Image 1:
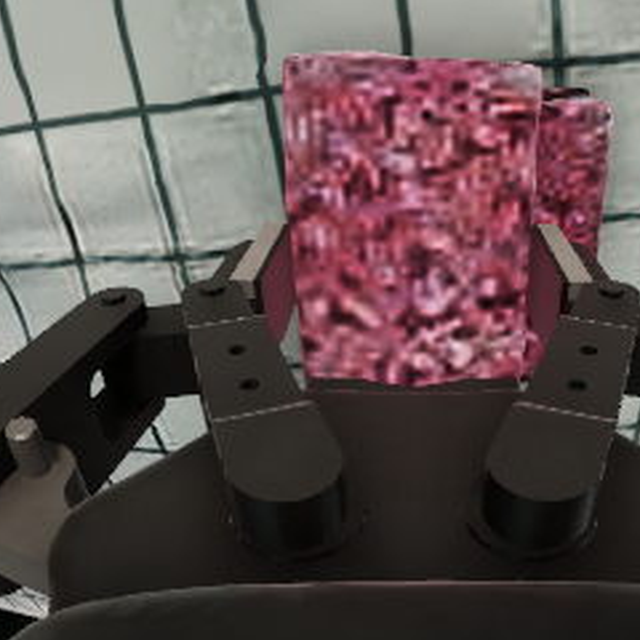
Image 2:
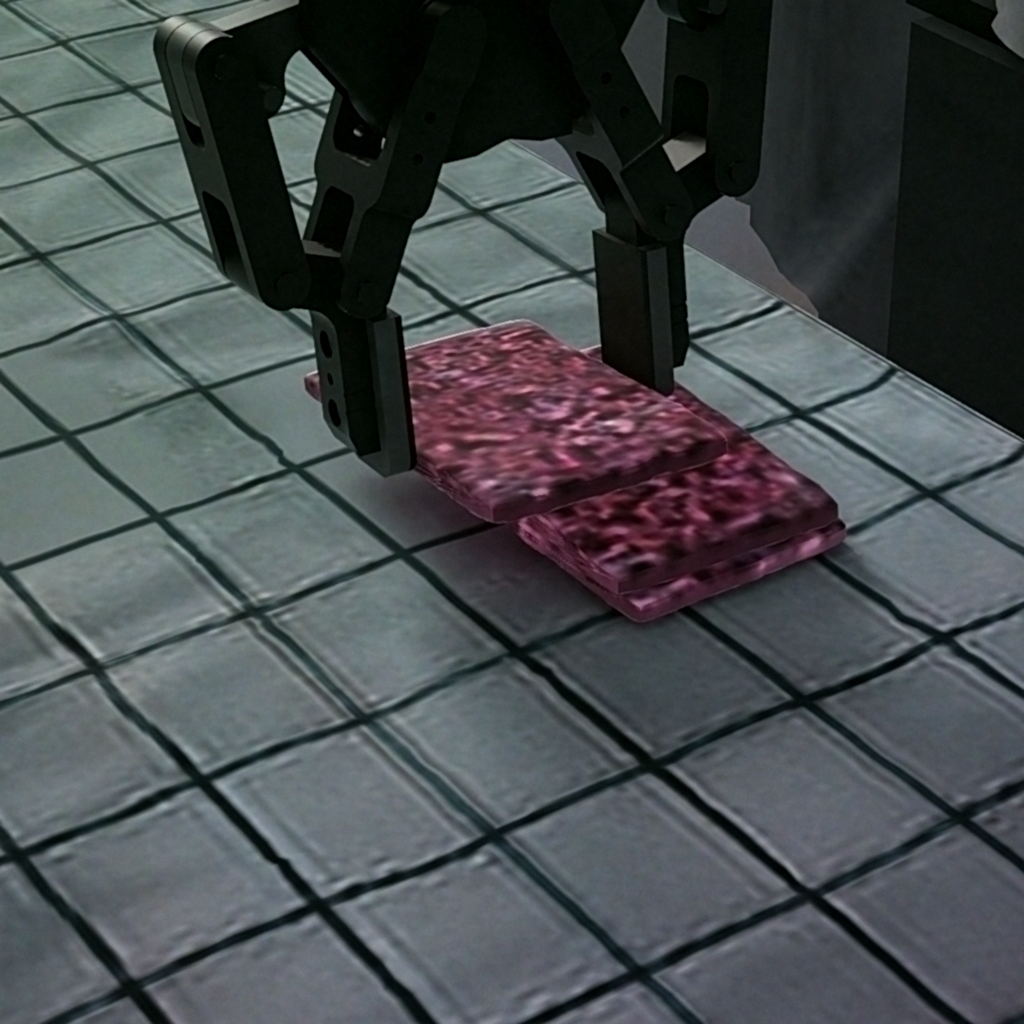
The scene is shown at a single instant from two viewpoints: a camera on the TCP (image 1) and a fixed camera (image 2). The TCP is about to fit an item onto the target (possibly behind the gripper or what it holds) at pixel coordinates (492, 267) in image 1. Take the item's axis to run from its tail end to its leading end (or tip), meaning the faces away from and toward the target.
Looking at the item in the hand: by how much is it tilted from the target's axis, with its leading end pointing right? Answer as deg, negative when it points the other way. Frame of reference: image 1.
-1
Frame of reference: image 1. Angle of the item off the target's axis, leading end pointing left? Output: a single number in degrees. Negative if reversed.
+1
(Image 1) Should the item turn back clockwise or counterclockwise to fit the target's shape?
counterclockwise
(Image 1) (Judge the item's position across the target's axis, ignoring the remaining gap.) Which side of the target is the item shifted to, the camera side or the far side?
The camera side, 14.1 mm.
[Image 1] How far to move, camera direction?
14.1 mm away from the camera.
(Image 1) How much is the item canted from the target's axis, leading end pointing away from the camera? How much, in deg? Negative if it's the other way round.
+8
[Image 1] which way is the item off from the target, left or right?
left
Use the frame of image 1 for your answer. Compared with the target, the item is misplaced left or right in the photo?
Left
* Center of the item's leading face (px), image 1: [411, 248]
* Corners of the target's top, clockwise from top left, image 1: [372, 107], [616, 102], [579, 381], [390, 392]
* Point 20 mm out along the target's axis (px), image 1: [502, 309]
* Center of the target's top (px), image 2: [618, 448]
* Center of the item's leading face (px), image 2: [509, 423]
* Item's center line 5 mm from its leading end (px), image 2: [507, 403]
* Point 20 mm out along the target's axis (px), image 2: [619, 371]
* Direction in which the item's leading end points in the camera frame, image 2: [0.09, 0.91, 0.42]
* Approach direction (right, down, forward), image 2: [0.01, 0.85, 0.52]
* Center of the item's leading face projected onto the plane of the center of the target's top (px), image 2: [509, 452]
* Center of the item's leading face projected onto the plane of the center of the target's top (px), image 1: [410, 233]
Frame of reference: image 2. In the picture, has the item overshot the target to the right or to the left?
It has overshot to the left.
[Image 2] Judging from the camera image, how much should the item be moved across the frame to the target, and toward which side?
25.1 mm toward the right
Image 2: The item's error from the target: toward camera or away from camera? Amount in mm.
Toward camera, 1.7 mm.
